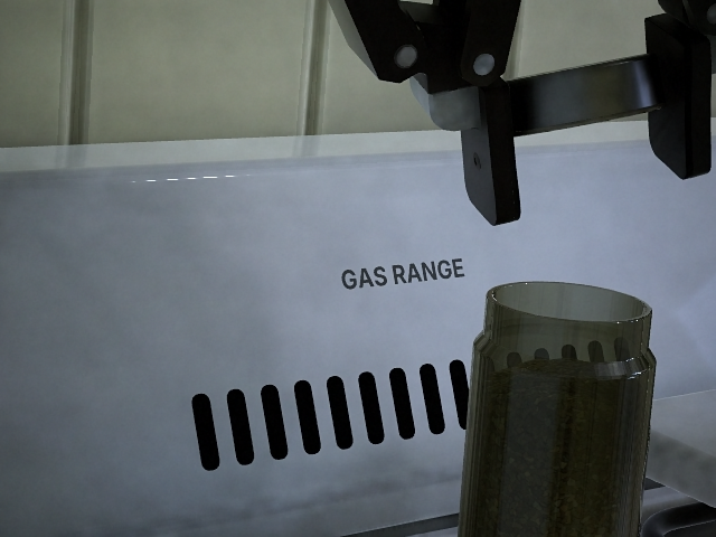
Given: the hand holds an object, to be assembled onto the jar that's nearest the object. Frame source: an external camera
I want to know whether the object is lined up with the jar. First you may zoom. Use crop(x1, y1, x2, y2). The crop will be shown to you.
crop(356, 0, 716, 360)
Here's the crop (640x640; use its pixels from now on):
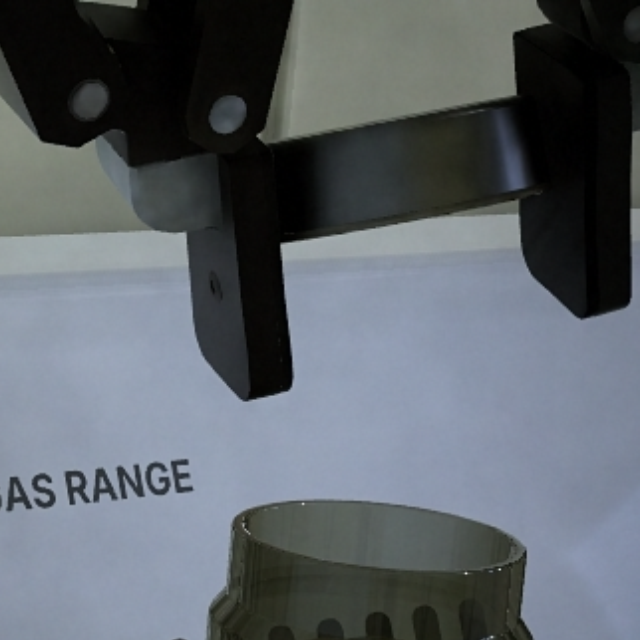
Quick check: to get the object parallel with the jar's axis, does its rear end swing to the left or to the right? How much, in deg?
15.7 deg right
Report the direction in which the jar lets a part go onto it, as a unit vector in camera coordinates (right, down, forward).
[-0.07, 0.97, 0.23]
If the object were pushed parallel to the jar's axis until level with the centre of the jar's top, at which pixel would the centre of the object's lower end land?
(362, 502)
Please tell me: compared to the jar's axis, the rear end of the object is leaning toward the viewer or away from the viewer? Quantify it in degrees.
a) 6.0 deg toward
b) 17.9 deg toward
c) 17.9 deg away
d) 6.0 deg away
d
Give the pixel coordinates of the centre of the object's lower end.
(390, 219)
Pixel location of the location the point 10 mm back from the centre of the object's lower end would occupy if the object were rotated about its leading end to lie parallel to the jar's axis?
(397, 147)
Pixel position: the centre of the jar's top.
(379, 534)
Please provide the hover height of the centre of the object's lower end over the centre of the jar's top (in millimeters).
40.8
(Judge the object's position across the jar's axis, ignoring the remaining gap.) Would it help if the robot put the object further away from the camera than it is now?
No
